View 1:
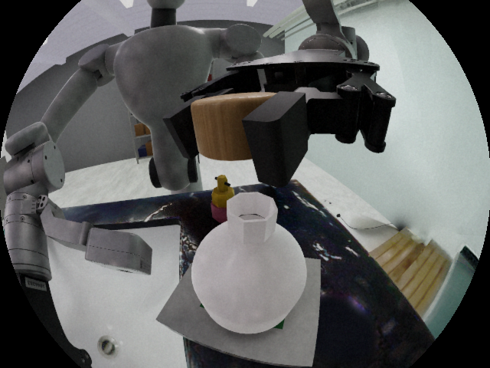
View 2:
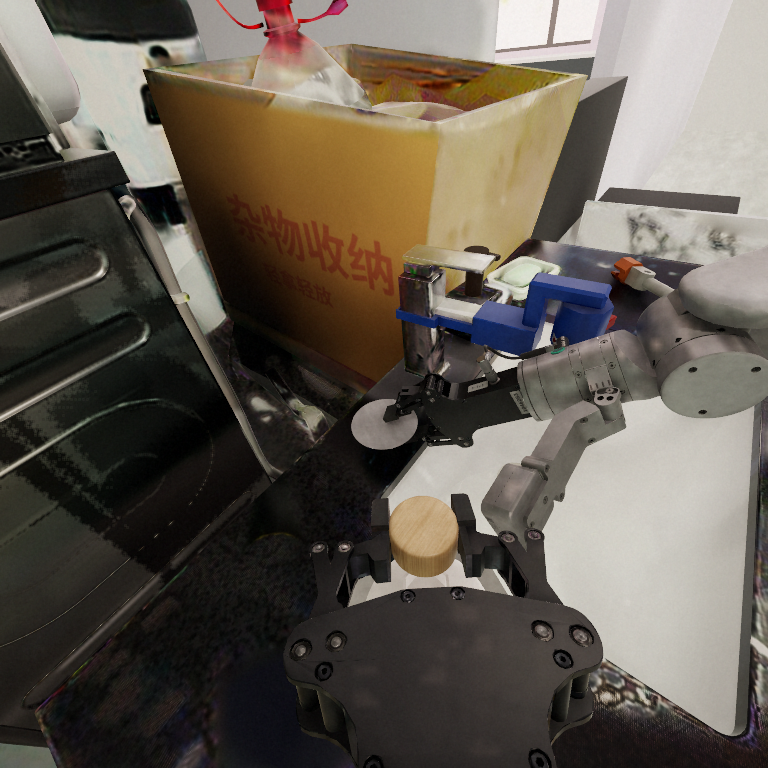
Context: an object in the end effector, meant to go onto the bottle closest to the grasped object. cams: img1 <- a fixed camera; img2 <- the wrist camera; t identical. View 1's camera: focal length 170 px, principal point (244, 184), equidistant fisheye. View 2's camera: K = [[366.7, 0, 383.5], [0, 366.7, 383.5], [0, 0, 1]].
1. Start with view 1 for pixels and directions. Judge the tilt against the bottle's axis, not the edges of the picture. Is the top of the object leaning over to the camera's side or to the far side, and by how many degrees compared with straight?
To the camera's side, 4 degrees.

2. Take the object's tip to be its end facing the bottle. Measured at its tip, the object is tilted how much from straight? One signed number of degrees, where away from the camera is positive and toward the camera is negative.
+4°

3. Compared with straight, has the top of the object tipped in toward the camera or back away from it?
It has tipped 4 degrees in toward the camera.

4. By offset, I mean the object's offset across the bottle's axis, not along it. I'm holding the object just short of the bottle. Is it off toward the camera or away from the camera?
It's off toward the camera.

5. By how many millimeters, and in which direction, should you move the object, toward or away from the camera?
6 mm away from the camera

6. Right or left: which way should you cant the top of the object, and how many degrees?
Right, 4 degrees

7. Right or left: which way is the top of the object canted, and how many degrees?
Left, 4 degrees

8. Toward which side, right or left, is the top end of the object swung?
left

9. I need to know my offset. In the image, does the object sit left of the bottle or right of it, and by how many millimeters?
Left of it, 4 mm

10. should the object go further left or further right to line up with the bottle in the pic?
further right

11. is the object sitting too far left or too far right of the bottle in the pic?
too far left
